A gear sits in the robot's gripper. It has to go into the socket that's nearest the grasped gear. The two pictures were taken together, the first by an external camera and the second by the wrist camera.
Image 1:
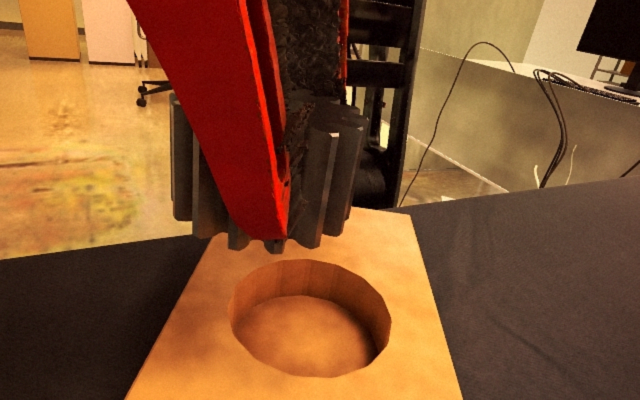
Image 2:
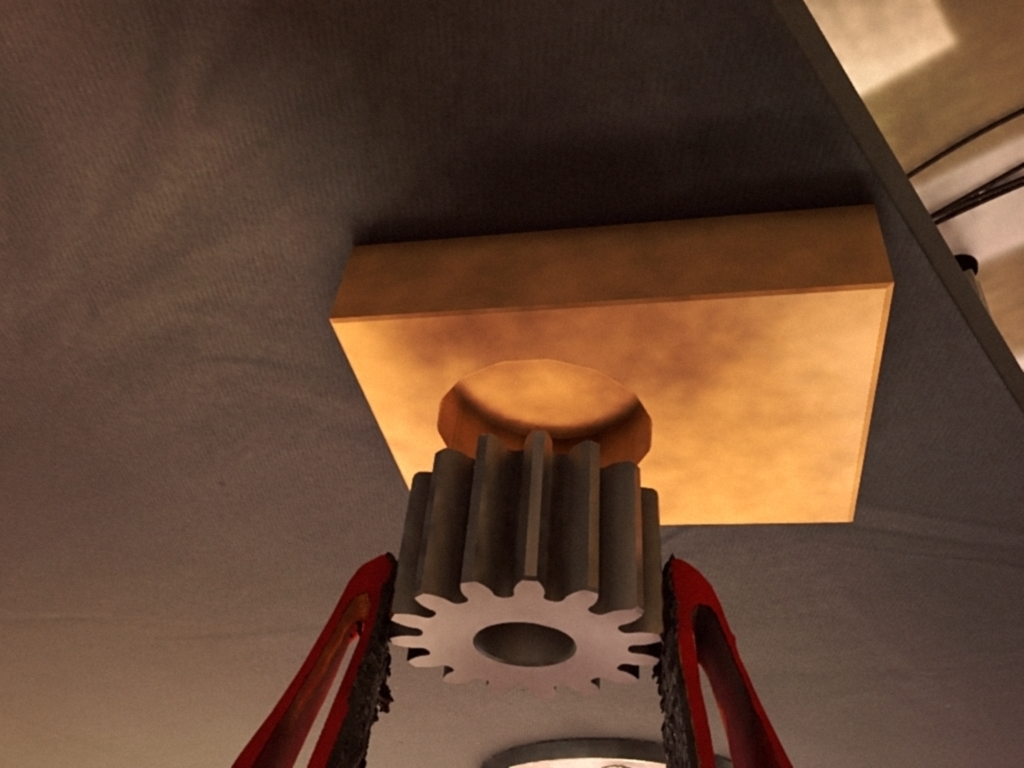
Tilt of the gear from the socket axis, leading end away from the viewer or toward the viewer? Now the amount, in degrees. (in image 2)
0°
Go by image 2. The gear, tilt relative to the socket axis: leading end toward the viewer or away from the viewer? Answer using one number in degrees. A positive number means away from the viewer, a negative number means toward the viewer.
0
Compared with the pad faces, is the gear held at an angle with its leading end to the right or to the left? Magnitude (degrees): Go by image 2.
0°
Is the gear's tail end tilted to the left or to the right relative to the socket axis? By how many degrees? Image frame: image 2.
Right, 2°
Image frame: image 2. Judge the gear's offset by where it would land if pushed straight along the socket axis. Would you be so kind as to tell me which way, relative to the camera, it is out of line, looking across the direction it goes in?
Toward the camera
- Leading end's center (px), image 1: [262, 205]
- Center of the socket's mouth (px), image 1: [311, 308]
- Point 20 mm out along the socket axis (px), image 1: [321, 247]
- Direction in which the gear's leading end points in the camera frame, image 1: [-0.15, 0.89, 0.44]
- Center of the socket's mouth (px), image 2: [543, 432]
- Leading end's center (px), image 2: [533, 504]
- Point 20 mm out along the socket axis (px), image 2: [535, 515]
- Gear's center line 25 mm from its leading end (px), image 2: [524, 643]
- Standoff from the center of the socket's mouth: 27.9 mm
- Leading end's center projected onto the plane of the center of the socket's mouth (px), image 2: [545, 381]
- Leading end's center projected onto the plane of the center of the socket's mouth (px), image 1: [256, 292]
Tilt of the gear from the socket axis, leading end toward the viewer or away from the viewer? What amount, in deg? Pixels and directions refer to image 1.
Toward, 1°
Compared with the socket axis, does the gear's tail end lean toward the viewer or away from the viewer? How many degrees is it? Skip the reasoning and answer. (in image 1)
Away, 1°
